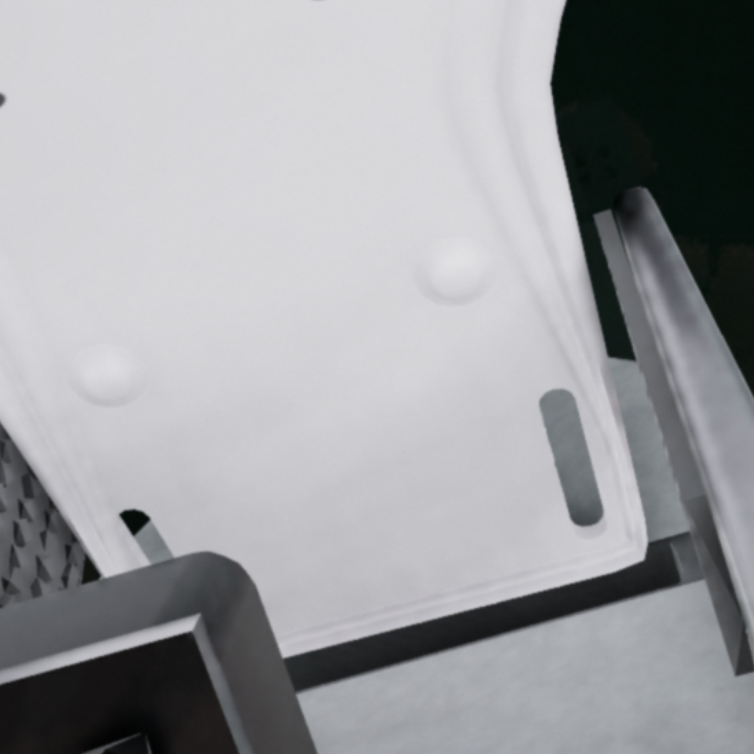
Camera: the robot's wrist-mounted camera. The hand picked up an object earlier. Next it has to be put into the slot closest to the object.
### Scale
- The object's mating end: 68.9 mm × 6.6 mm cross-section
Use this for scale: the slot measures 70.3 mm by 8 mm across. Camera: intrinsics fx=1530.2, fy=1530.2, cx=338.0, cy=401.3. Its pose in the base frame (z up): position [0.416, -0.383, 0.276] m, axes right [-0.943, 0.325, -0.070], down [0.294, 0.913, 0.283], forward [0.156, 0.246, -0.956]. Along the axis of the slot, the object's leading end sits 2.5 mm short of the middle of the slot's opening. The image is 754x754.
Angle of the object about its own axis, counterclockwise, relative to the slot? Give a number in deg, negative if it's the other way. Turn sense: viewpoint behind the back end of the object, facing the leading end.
-1.5
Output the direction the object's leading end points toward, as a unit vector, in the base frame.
[0.01, 0.93, -0.38]
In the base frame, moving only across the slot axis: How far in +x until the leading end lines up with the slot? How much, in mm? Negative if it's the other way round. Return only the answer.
-1
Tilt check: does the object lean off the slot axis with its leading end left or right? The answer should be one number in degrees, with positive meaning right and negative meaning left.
-0.4
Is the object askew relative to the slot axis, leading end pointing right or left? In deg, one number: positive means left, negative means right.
+0.4
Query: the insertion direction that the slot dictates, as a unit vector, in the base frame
[0.00, 0.93, -0.38]
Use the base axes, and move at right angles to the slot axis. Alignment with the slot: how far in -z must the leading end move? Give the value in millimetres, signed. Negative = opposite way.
-2
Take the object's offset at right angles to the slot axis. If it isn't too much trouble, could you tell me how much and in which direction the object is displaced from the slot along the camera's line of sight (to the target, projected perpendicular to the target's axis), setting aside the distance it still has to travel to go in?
2 mm away from the camera
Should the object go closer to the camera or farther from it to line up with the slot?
Closer
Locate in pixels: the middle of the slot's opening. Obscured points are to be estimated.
(420, 633)
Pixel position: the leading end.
(406, 611)
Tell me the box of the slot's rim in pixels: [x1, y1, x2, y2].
[175, 538, 686, 726]
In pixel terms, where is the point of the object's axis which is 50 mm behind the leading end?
(277, 321)
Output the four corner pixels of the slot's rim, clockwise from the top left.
(176, 681), (672, 538), (686, 581), (175, 726)
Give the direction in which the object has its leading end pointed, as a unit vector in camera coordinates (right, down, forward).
[0.32, 0.74, 0.59]
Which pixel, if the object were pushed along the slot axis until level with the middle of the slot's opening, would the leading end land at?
(412, 623)
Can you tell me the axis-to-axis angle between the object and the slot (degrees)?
0.4°
